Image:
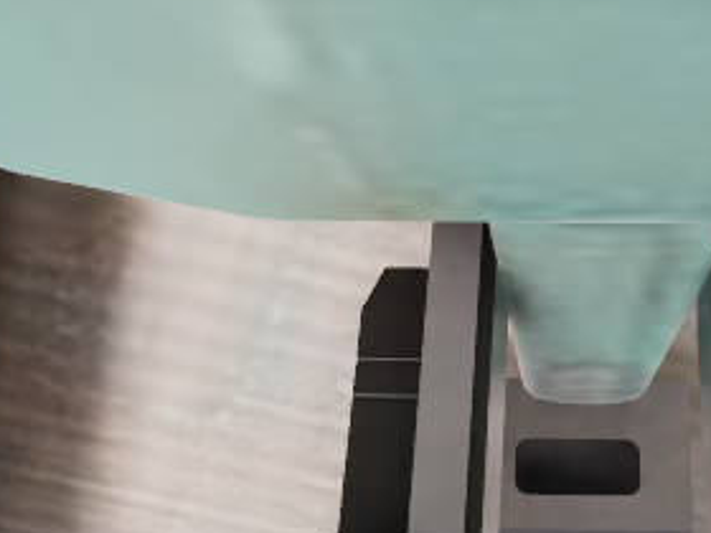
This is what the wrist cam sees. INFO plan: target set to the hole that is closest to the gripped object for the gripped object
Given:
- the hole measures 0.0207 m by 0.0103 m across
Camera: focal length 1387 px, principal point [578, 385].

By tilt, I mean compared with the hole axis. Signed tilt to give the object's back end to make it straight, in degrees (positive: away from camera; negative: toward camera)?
+15.7°
